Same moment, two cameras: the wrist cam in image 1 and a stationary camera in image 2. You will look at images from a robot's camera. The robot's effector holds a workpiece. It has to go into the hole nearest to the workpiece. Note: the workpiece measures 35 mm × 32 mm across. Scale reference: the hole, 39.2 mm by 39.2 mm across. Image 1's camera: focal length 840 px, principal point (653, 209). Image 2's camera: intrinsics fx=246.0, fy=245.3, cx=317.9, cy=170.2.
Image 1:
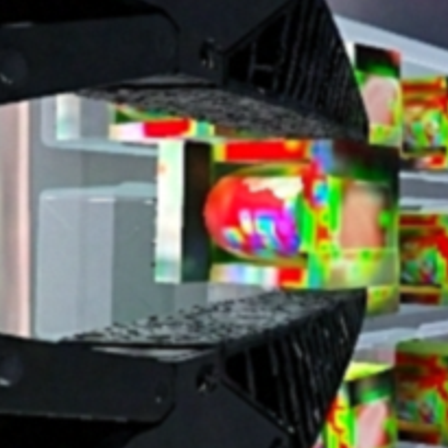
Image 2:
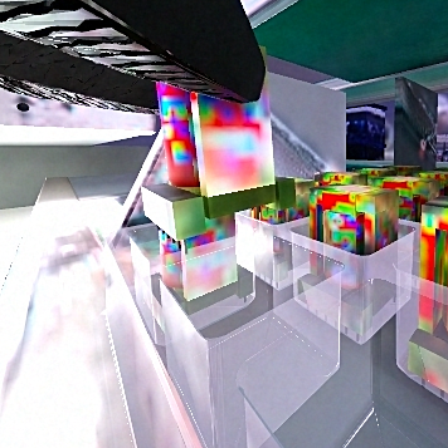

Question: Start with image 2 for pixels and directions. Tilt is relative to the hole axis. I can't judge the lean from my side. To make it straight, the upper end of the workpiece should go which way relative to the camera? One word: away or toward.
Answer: away
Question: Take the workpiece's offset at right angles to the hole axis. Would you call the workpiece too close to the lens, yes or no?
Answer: No
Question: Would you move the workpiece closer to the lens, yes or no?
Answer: Yes
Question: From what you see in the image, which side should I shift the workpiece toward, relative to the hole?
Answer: The right
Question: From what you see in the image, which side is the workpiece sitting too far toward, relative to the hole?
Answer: The left
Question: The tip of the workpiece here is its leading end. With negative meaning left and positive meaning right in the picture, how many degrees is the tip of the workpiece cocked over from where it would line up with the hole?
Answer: 3°
